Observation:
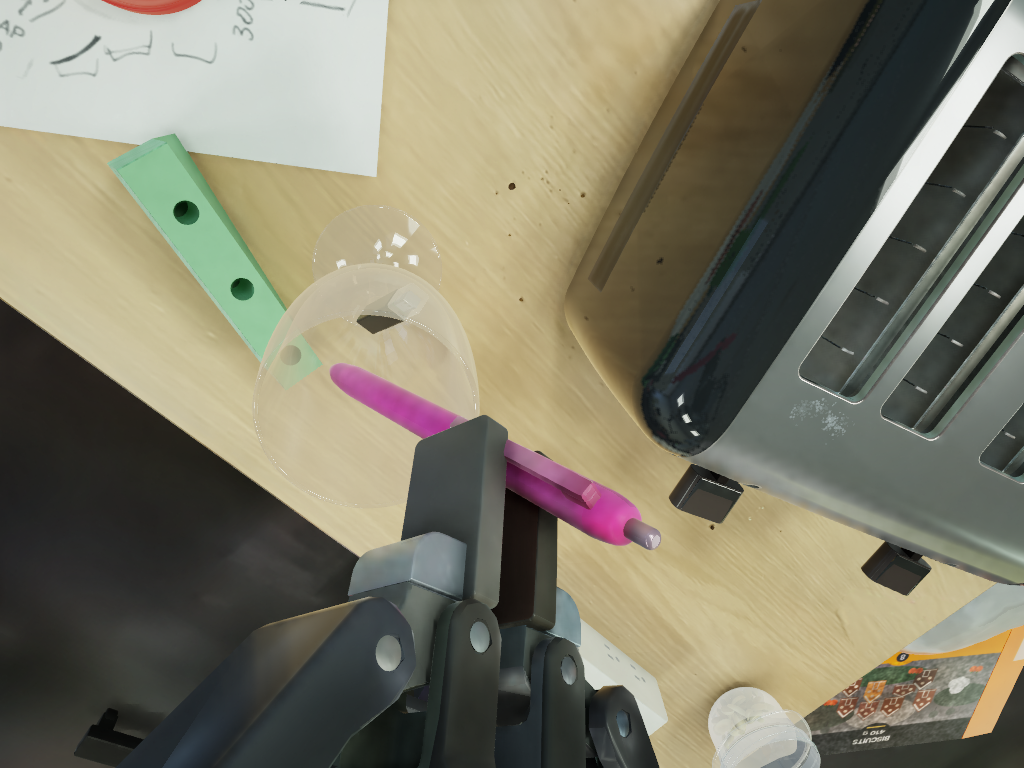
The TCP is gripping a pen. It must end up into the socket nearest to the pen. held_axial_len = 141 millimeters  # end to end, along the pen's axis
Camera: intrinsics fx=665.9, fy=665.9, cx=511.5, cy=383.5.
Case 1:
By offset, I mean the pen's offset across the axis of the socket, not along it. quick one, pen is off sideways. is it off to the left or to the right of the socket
to the left

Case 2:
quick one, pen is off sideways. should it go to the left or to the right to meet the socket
to the right

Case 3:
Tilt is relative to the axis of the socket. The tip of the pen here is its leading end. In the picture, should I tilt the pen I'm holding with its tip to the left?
No

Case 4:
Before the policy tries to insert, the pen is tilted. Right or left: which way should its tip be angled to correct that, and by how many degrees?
Right, 2.6 degrees

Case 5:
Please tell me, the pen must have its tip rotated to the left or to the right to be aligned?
To the right.

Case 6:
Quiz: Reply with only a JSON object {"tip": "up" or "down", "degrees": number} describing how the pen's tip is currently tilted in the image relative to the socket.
{"tip": "down", "degrees": 5.0}

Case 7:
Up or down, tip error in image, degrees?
Down 5.0°

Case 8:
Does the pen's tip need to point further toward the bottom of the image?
No

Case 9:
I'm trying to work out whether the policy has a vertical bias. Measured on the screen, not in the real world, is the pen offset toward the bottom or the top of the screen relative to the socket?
Top

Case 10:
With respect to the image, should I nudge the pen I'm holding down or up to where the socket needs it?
down
